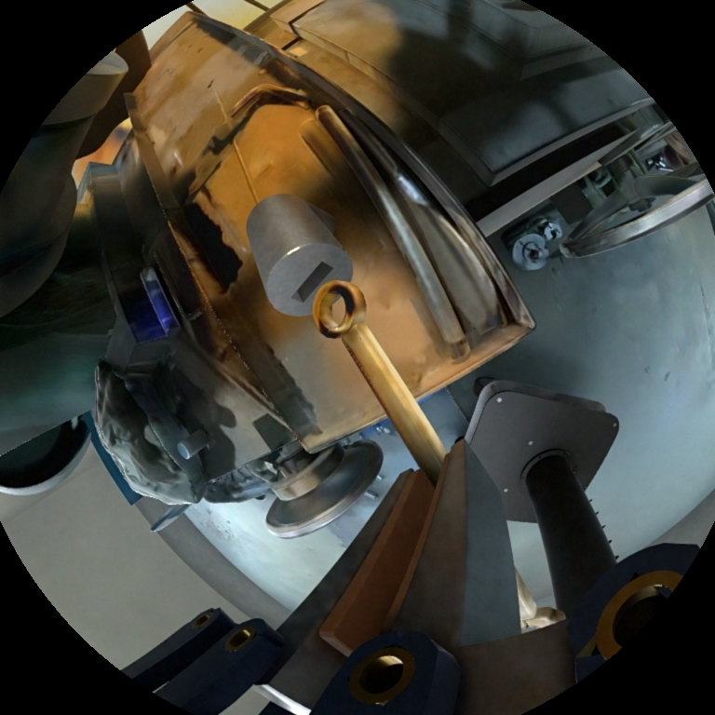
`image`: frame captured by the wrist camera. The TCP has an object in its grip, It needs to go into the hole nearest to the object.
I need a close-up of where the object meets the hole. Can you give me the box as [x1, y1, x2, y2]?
[200, 160, 510, 470]
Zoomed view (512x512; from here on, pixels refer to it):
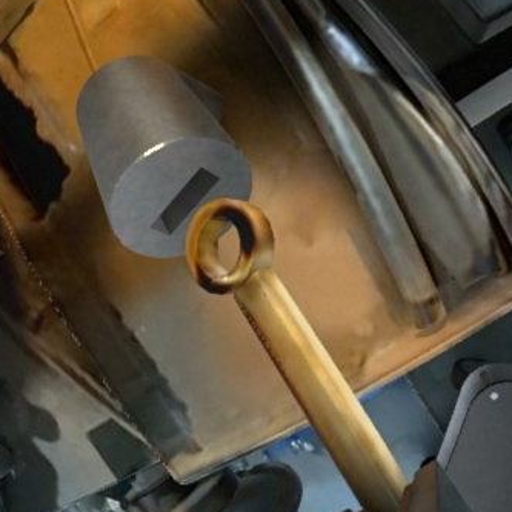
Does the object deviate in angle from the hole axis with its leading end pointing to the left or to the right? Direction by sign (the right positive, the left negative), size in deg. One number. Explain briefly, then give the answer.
Leading end at [206, 214]
50 mm back along its center line: [341, 425]
If it were straight, that would be at [329, 423]
The difference has a component of 10.8 px to the right
At about 6.14 px/mm, that's 10.8 / 6.14 = 1.8 mm
Its tail end leans asin(1.8 / 50) = 2° that way, so its leading end points to the left
Final answer: -2
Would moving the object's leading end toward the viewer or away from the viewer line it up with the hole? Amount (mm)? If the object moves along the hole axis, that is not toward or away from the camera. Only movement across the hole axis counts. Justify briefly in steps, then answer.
Leading end at [206, 214], hole at [184, 202]
Gap along the axis ≈ 12.7 mm
Pushed straight in, it lands at [186, 180]
Its miss has a component of 18.3 px toward the viewer
Scale that way ≈ 3.17 px/mm
Offset = 18.3 / 3.17 = 5.8 mm
Final answer: away, 5.8 mm
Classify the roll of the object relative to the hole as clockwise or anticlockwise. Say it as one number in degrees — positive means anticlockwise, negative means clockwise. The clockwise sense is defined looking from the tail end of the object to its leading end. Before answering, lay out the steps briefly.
Across its leading end, its midline runs from [194, 231] to [220, 195]
Matched to the hole, that would run from [190, 230] to [224, 196]
So it's rolled about 12° anticlockwise
Final answer: 12
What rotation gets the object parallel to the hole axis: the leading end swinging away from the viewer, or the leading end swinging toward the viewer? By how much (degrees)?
away, 11°
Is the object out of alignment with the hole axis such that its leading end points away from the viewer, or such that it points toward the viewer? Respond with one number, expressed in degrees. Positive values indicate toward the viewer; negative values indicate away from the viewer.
11
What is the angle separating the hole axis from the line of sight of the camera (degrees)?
43°
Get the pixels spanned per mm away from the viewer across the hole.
3.1
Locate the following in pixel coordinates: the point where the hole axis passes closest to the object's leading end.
[203, 237]
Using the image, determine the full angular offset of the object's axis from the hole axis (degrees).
11°
